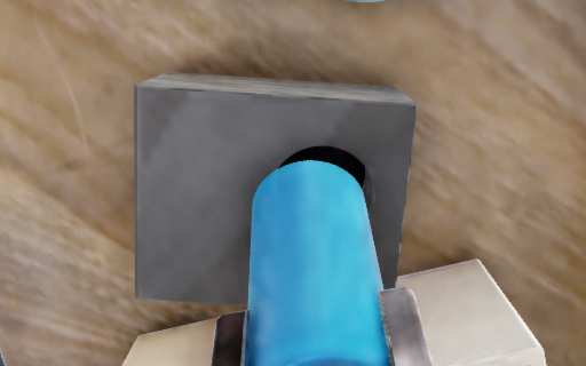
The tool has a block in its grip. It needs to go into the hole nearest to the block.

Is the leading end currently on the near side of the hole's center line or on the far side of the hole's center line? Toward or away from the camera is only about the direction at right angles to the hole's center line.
Near side
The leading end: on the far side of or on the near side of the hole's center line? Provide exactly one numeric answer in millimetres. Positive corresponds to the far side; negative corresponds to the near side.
-1.8
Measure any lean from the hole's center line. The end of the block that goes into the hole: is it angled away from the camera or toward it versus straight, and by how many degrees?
Toward the camera, 20°
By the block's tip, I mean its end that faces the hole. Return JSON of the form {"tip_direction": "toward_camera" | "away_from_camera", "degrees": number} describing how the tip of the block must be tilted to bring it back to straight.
{"tip_direction": "away_from_camera", "degrees": 20}
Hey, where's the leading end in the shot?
[308, 206]
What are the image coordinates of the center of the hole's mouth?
[321, 197]
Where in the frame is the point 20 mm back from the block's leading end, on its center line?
[312, 258]
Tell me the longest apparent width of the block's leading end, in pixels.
112 px
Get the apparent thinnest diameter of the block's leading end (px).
88 px
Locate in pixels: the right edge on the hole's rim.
[375, 194]
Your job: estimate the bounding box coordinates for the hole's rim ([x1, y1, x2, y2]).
[269, 146, 374, 247]
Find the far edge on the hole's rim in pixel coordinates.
[325, 247]
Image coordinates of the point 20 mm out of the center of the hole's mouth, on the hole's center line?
[324, 220]
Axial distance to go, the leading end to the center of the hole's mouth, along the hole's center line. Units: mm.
13.0 mm
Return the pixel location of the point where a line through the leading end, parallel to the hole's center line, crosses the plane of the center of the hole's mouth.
[308, 192]
